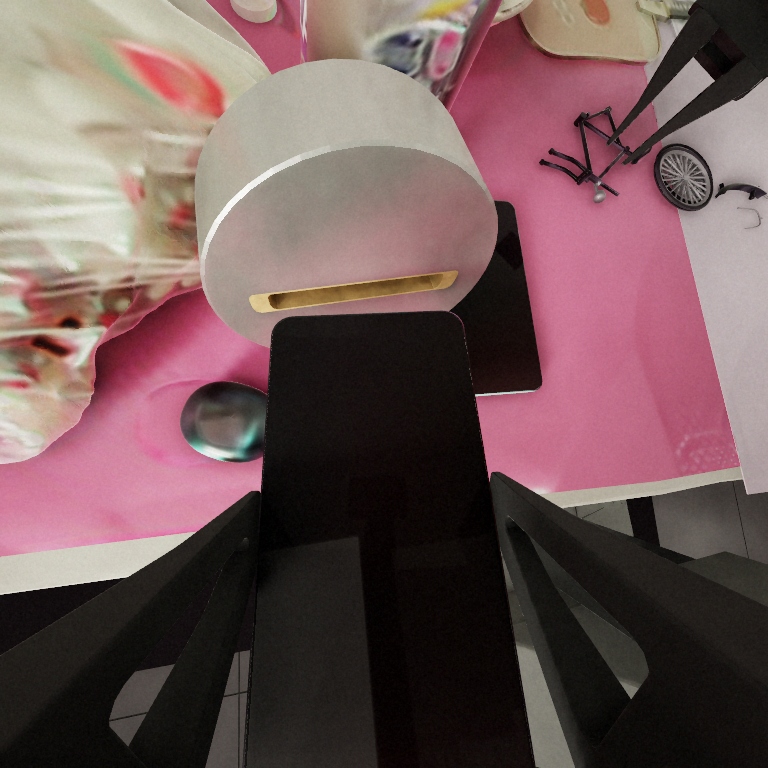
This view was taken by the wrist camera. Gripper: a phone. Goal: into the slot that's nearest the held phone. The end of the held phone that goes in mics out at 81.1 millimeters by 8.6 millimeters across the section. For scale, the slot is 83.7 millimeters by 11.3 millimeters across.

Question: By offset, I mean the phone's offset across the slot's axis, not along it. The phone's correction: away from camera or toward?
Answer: Away from the camera.
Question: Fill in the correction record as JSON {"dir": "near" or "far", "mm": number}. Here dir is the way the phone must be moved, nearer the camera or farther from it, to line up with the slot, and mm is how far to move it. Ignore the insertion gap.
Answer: {"dir": "far", "mm": 7.1}
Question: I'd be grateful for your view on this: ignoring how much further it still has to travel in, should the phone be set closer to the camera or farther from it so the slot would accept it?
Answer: farther
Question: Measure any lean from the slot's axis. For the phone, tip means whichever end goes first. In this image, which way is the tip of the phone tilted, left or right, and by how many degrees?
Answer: Right, 11 degrees
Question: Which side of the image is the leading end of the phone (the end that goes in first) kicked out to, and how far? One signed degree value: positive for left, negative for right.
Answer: -11°
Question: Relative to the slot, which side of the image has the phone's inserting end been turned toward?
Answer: Right
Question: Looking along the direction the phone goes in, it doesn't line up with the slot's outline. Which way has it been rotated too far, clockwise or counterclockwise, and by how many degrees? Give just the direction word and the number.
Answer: counterclockwise 7
